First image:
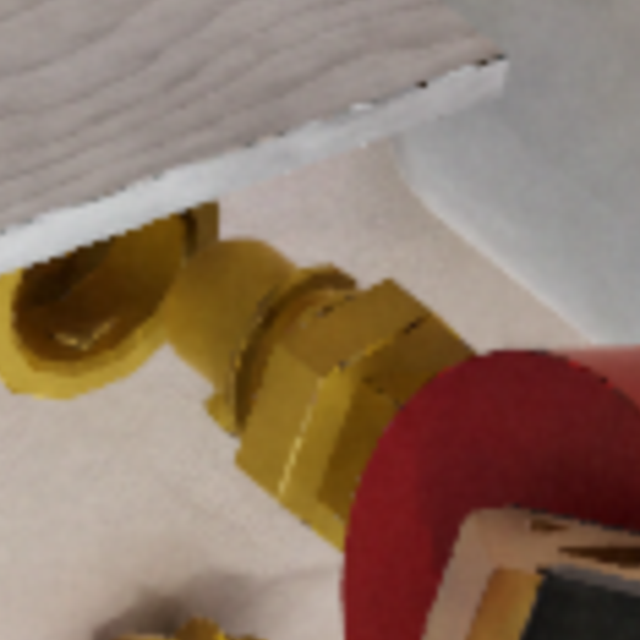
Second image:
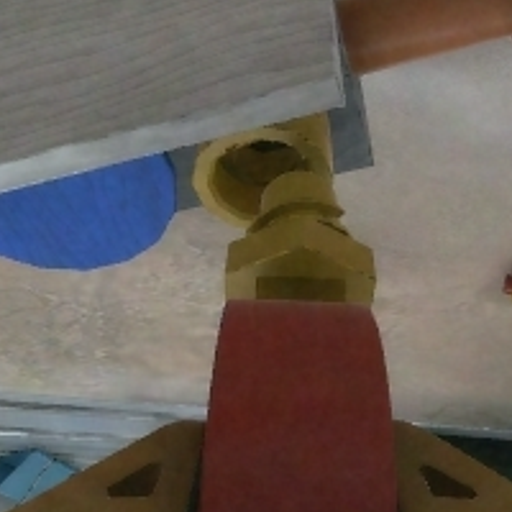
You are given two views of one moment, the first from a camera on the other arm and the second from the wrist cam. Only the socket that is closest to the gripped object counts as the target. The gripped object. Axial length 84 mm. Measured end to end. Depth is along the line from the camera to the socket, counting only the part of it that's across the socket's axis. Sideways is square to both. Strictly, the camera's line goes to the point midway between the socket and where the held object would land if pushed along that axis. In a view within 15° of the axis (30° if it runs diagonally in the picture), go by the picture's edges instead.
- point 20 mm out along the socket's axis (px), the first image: x=219, y=387

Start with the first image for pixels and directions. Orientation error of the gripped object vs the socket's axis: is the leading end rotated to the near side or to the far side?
far side
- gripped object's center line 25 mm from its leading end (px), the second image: x=298, y=289
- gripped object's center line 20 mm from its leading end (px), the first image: x=333, y=390
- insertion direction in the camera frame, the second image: [-0.03, -0.69, 0.72]
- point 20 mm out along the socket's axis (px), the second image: x=259, y=252
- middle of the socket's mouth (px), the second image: x=262, y=183
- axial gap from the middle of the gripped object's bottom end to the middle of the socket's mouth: 8 mm

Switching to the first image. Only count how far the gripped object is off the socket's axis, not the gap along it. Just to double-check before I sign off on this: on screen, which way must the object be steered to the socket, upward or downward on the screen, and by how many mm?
Downward, 7 mm

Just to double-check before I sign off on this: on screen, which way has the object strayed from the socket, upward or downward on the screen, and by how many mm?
Upward, 7 mm
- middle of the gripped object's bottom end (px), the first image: x=214, y=293
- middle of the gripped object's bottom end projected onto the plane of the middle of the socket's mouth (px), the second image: x=298, y=171

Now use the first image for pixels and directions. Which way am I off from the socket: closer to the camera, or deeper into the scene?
Deeper into the scene.

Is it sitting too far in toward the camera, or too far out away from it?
Too far out away from it
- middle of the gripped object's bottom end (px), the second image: x=299, y=197

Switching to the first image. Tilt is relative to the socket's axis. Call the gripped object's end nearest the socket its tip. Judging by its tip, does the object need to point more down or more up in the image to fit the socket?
up
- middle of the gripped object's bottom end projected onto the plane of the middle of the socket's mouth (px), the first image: x=170, y=252
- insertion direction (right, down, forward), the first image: [-0.65, -0.57, 0.51]
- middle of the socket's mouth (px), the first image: x=104, y=281
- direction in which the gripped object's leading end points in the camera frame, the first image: [-0.65, -0.53, 0.54]
